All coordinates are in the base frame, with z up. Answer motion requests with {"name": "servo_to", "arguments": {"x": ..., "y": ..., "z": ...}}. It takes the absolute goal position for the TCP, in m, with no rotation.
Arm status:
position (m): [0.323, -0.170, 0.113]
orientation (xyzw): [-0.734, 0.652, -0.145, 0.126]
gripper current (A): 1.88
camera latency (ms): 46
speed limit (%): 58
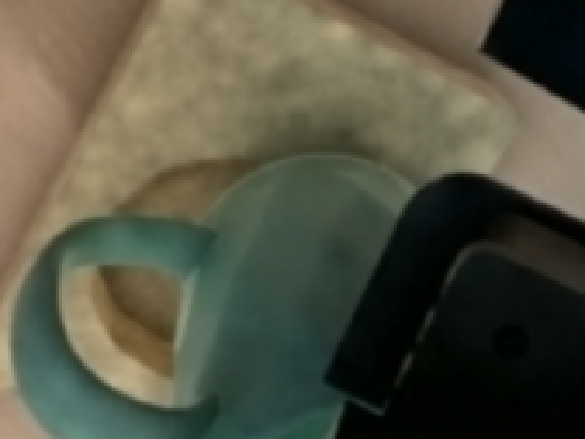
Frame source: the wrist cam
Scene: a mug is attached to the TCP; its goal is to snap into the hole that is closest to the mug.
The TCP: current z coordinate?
0.113
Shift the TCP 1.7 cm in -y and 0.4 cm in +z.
{"name": "servo_to", "arguments": {"x": 0.323, "y": -0.187, "z": 0.117}}
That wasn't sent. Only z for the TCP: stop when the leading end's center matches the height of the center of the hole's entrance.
{"name": "servo_to", "arguments": {"x": 0.323, "y": -0.170, "z": 0.103}}
